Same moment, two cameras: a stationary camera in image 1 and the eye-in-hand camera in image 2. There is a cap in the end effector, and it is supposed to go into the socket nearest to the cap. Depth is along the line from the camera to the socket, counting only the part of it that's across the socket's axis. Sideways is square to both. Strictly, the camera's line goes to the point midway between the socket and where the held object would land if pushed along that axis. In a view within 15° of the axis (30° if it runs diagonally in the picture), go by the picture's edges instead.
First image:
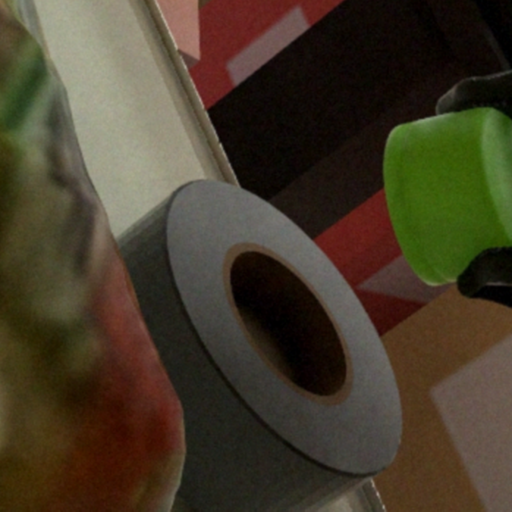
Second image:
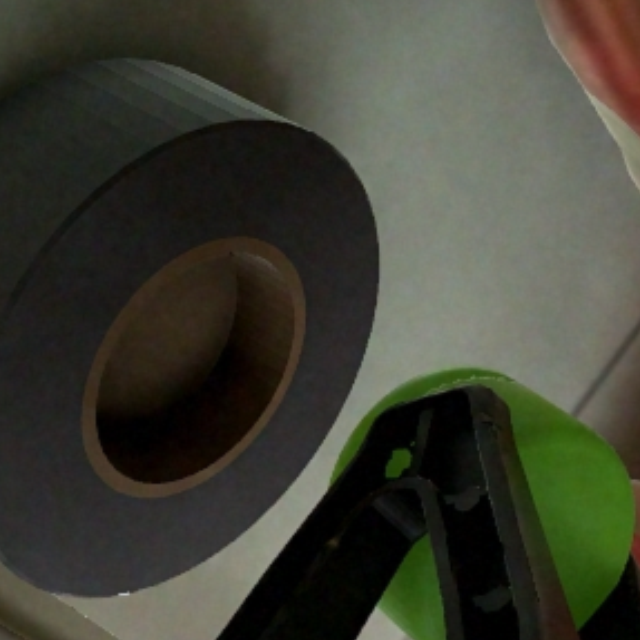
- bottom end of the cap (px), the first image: (416, 205)
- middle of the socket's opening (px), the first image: (289, 322)
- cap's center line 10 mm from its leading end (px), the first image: (467, 193)
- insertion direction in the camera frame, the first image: [-0.74, 0.55, 0.39]
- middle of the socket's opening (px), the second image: (201, 370)
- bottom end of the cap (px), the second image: (438, 485)
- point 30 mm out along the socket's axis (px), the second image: (372, 482)
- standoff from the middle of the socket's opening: 36.0 mm
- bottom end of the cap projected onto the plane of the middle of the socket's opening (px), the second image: (229, 352)
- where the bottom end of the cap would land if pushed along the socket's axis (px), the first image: (272, 310)

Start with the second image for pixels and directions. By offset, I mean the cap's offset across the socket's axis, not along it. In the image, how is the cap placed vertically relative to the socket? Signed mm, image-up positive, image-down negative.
+3.8 mm

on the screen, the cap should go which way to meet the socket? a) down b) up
a

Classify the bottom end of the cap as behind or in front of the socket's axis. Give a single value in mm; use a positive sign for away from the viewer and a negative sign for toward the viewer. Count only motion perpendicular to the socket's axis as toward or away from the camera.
2.8

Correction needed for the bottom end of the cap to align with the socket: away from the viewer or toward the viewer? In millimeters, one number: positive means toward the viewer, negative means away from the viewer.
2.8

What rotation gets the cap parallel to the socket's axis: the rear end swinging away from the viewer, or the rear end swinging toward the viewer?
away

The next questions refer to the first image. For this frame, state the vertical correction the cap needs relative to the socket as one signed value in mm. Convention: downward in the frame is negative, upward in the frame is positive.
-3.7 mm
